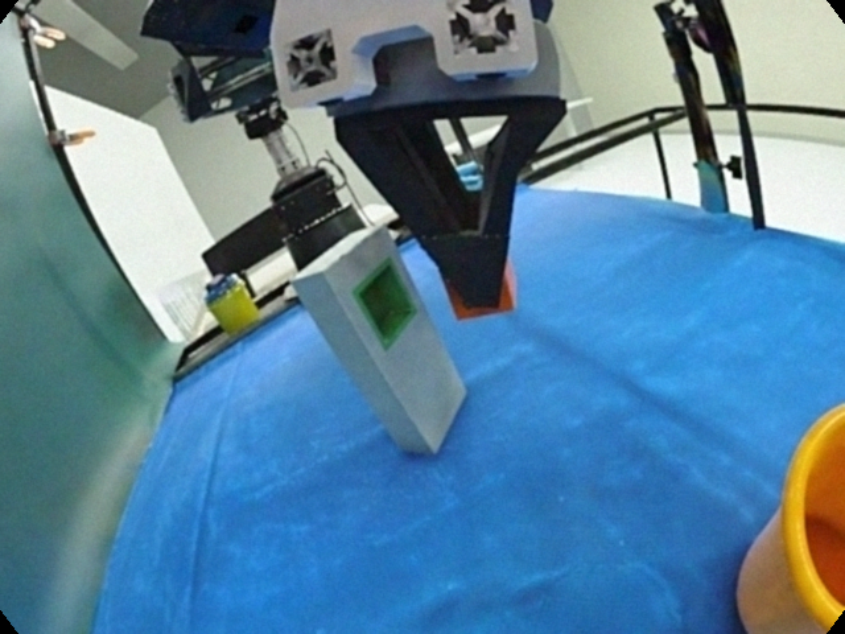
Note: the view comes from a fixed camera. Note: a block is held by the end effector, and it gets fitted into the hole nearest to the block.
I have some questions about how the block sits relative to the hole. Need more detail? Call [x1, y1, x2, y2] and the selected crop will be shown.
[340, 200, 570, 430]
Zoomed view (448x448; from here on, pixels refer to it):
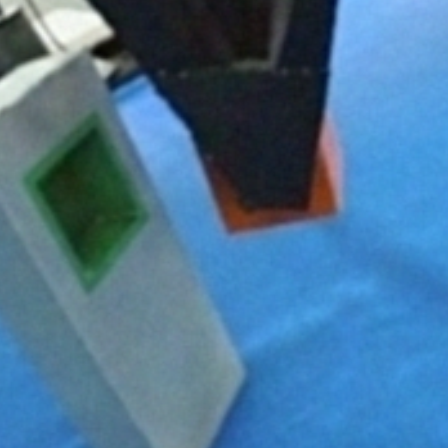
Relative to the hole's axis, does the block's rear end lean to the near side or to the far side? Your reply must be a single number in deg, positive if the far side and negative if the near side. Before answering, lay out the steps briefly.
If it were straight, the block would be seen about 61° from end-on
It's seen about 73° from end-on
Its rear end leans 73 - 61 = 12° to the far side, so its leading end points to the near side
Answer: 12
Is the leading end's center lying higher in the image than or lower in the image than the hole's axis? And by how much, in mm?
Higher, 4.1 mm
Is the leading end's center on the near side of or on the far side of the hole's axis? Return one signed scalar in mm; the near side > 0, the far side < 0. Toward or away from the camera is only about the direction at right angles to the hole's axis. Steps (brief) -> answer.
Leading end at [217, 159], hole at [92, 199]
Gap along the axis ≈ 29.2 mm
Pushed straight in, it lands at [114, 178]
Its miss has a component of 25.6 px to the far side
Scale that way ≈ 2.66 px/mm
Offset = 25.6 / 2.66 = 9.6 mm
Answer: -9.6
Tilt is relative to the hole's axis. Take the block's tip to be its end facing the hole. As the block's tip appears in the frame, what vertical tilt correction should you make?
Tip tilted up
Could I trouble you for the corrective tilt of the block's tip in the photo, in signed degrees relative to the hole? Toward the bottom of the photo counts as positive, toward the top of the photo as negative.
-3°
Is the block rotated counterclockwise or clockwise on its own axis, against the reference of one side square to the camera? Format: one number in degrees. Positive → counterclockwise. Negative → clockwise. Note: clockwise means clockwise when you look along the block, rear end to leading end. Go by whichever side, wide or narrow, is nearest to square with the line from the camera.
24
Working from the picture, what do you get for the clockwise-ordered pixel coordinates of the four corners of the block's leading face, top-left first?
[209, 87], [242, 181], [226, 237], [187, 133]
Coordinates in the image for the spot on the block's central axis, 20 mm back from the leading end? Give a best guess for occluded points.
[306, 140]
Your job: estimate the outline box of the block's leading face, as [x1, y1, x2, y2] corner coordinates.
[187, 87, 242, 237]
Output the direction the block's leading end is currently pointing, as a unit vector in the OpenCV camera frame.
[-0.91, 0.18, 0.38]
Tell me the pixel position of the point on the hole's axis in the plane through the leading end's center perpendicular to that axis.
[198, 182]
